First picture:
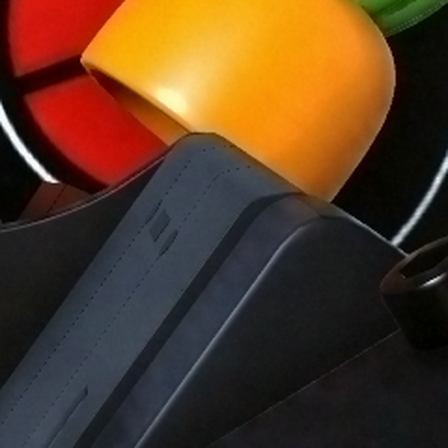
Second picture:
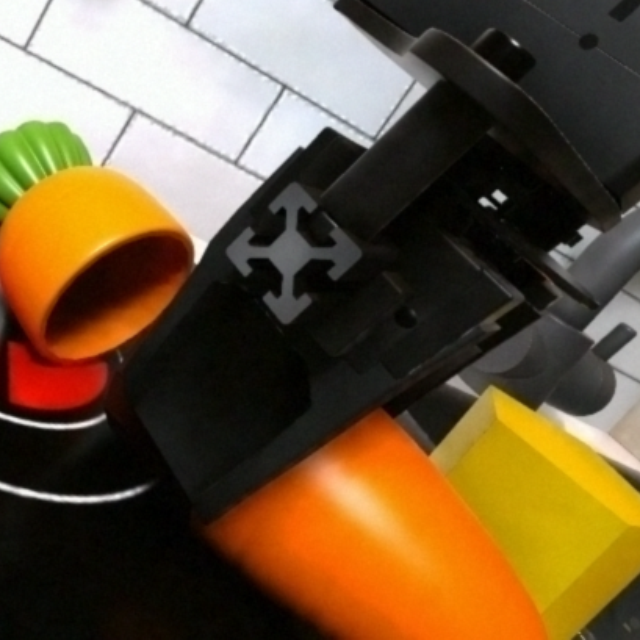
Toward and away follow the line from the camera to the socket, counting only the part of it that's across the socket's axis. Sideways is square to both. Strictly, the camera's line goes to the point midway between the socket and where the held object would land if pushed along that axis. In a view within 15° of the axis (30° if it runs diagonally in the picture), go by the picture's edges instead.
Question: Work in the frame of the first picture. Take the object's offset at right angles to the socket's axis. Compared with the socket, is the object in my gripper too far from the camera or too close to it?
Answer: It's too far from the camera.

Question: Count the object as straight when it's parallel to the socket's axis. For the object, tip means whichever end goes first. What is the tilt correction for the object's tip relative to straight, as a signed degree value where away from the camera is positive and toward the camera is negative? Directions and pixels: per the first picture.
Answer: -10°

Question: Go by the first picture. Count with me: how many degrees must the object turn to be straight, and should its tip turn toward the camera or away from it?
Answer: 10 degrees, toward the camera.

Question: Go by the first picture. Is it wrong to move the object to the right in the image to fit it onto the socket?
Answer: Yes

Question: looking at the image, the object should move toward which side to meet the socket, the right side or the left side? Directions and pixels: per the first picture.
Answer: the left side

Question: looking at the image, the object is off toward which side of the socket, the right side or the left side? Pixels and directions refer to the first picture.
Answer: the right side

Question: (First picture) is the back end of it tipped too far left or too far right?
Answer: right

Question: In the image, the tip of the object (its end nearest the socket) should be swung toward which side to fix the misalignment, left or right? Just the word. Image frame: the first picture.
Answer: right

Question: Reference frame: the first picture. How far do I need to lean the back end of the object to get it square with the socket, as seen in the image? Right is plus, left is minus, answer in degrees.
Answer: -5°
